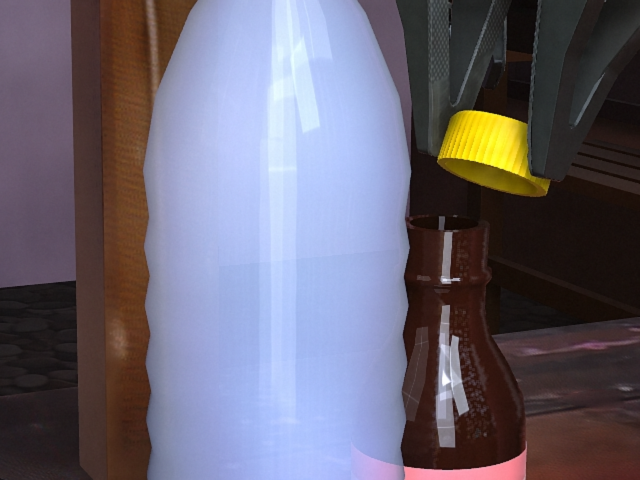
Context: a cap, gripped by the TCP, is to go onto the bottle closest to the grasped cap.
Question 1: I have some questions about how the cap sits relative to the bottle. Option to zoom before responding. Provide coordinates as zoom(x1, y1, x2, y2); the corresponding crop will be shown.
zoom(330, 40, 630, 340)
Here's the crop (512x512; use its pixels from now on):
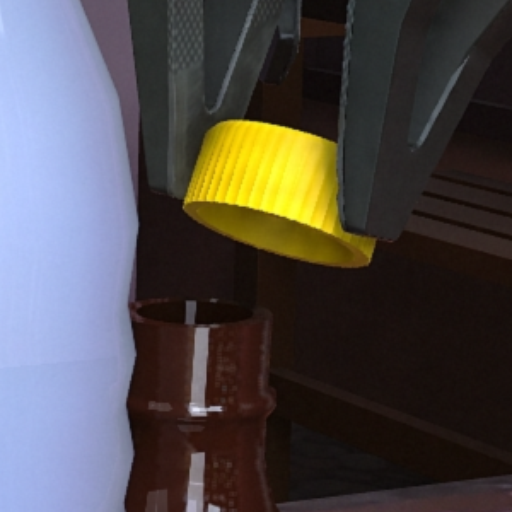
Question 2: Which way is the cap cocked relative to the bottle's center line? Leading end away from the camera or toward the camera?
toward
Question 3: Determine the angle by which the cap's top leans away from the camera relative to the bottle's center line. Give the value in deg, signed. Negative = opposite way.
21
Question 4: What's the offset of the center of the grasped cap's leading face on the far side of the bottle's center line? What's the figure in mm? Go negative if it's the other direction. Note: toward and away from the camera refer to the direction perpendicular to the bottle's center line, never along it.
-2.1
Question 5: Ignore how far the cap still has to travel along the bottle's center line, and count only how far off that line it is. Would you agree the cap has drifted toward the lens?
Yes
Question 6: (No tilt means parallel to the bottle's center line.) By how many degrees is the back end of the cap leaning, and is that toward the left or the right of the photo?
15°, toward the right.
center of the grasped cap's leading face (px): x=275, y=234
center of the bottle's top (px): x=194, y=312
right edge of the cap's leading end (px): x=370, y=262
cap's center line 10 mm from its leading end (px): x=294, y=176
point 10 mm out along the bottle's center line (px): x=196, y=251
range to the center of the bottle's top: 46.8 cm
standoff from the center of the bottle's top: 13.5 mm
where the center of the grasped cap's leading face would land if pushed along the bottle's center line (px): x=273, y=317
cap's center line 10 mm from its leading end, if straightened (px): x=277, y=172
